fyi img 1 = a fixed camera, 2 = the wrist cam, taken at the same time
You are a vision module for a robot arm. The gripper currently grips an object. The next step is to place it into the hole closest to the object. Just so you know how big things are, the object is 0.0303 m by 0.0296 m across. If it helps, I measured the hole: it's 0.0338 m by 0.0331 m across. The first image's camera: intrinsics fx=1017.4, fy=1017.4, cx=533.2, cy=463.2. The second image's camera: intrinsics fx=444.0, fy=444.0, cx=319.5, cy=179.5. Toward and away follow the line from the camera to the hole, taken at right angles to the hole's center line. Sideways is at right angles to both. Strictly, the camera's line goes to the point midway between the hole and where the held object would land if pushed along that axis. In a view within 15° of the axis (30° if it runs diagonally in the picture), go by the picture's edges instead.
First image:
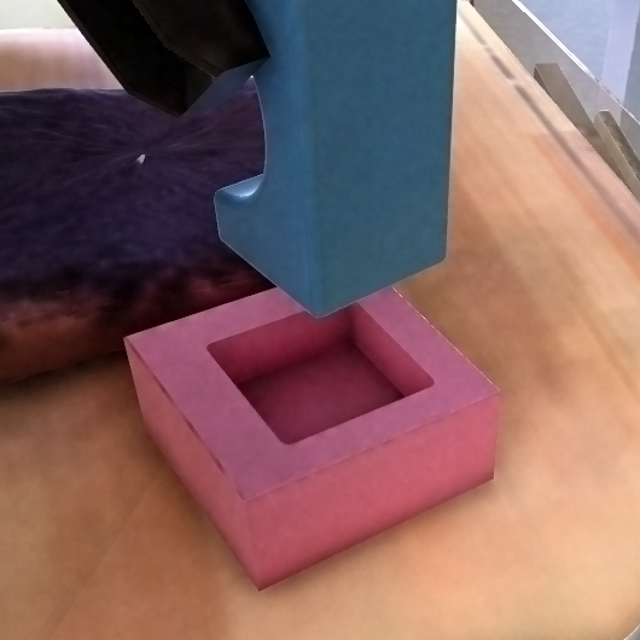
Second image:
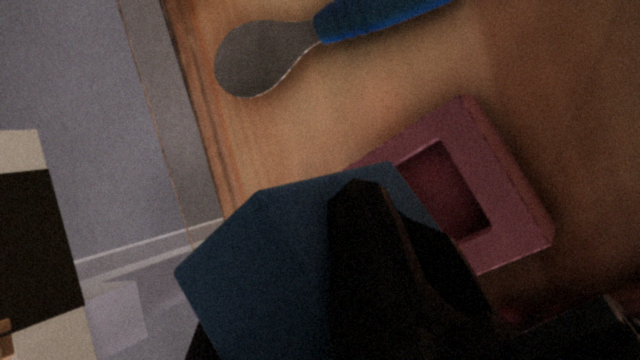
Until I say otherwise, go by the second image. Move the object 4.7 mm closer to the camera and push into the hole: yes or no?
No. Twist the object 7.1 degrees clockwise, as seen from its back end. Then make that move, and guide it straight in.
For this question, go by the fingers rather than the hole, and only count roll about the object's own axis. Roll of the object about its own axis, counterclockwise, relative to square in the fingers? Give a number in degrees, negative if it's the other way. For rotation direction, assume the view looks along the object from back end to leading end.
-0.4
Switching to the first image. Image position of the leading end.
(333, 252)
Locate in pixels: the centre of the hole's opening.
(320, 364)
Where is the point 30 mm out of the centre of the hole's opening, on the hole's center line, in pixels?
(310, 233)
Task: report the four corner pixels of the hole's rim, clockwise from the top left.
(203, 345), (349, 295), (438, 383), (284, 447)
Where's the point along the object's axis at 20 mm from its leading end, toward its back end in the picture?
(328, 152)
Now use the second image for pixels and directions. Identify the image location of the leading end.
(383, 229)
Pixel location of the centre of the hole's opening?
(422, 205)
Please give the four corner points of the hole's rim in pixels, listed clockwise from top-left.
(359, 184), (438, 136), (494, 229), (406, 269)
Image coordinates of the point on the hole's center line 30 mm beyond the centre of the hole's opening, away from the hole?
(388, 226)
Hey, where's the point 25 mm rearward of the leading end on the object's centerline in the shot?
(343, 252)
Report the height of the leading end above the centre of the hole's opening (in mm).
24.3
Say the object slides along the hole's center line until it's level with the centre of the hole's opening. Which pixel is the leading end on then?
(411, 212)
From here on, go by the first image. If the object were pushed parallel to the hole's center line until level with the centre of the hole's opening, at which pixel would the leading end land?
(340, 355)
